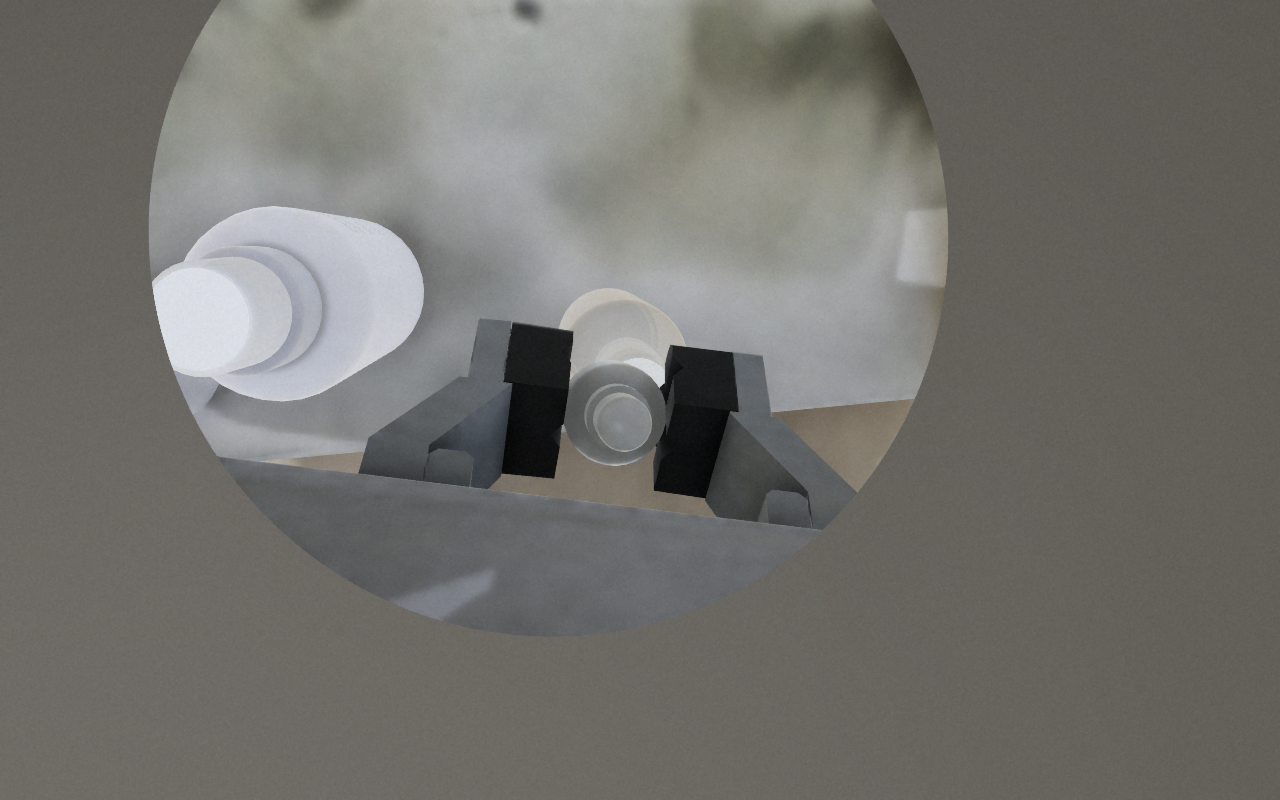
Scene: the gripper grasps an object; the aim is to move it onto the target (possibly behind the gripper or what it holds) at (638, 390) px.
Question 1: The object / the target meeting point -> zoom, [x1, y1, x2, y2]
[490, 320, 710, 540]
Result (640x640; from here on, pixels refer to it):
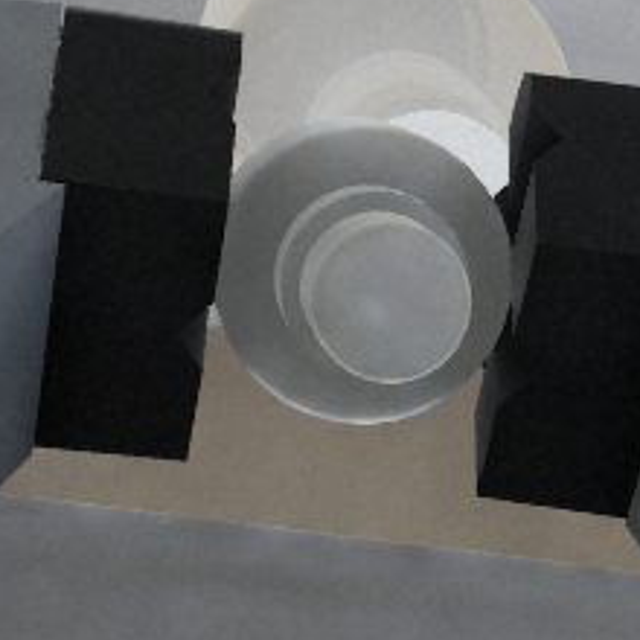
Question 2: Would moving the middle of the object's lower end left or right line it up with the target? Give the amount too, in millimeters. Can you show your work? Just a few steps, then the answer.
Leading end at [346, 256], target at [432, 206]
Gap along the axis ≈ 2.7 mm
Pushed straight on, it lands at [344, 250]
Its miss has a component of 88.1 px left
Scale that way ≈ 17.61 px/mm
Offset = 88.1 / 17.61 = 5.0 mm
=> Right, 5.0 mm
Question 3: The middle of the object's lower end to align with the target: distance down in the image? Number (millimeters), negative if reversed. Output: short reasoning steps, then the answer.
Leading end at [346, 256], target at [432, 206]
Gap along the axis ≈ 2.7 mm
Pushed straight on, it lands at [344, 250]
Its miss has a component of 43.3 px down in the image
Scale that way ≈ 17.5 px/mm
Offset = 43.3 / 17.5 = 2.5 mm
=> -2.5
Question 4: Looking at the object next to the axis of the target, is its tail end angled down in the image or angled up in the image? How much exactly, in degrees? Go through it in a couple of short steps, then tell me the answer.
Leading end at [346, 256]
30 mm back along its center line: [392, 303]
If it were straight, that would be at [374, 341]
The difference has a component of 37.2 px up in the image
At about 20.97 px/mm, that's 37.2 / 20.97 = 1.8 mm
Its tail end leans asin(1.8 / 30) = 3° that way, so its leading end points down in the image
=> Up, 3 degrees
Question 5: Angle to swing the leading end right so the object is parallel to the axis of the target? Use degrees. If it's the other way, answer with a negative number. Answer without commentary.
2
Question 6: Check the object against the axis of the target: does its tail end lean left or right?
Right
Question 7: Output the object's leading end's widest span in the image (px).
282 px
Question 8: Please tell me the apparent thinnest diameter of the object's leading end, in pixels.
277 px
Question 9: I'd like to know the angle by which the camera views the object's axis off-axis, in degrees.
6 degrees
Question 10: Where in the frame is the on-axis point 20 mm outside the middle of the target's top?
[459, 252]
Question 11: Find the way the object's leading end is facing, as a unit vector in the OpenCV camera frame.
[-0.10, -0.07, 0.99]
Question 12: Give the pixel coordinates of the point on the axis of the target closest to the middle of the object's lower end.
[436, 212]
